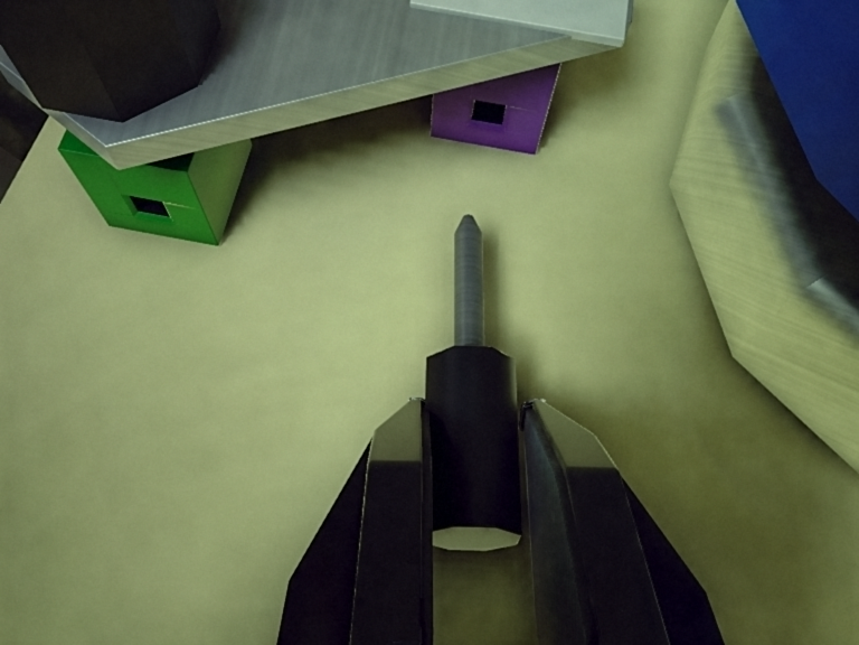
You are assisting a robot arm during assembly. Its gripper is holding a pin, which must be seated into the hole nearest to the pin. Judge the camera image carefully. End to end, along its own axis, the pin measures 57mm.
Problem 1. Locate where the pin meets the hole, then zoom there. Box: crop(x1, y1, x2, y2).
crop(250, 0, 660, 410)
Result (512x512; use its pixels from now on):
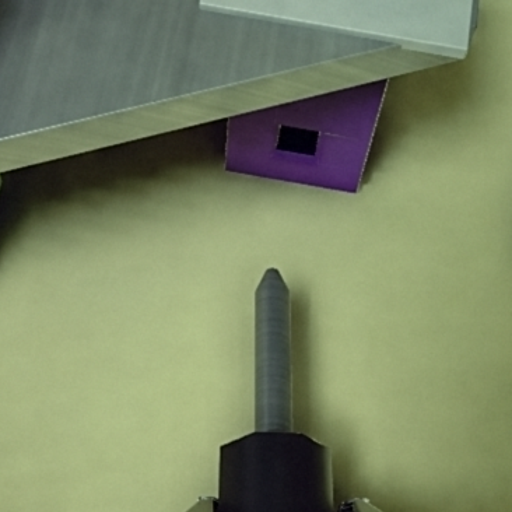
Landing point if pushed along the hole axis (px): [299, 133]
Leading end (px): [272, 270]

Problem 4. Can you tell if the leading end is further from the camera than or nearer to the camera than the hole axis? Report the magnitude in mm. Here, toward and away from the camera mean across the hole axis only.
Nearer, 2.4 mm

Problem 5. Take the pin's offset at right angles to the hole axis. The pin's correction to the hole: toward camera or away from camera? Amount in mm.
Away from camera, 2.4 mm.
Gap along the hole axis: 24.7 mm

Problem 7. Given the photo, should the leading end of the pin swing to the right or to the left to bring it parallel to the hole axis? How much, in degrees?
Right, 10°

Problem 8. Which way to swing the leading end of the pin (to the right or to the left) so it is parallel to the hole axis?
Right

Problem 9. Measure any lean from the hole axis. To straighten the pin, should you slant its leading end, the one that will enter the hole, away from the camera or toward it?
toward

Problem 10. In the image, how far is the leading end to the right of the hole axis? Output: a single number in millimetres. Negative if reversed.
0.0
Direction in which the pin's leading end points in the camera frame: [0.02, -0.88, 0.48]
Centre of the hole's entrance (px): [297, 143]
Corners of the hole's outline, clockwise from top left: [278, 126], [318, 133], [314, 159], [276, 153]
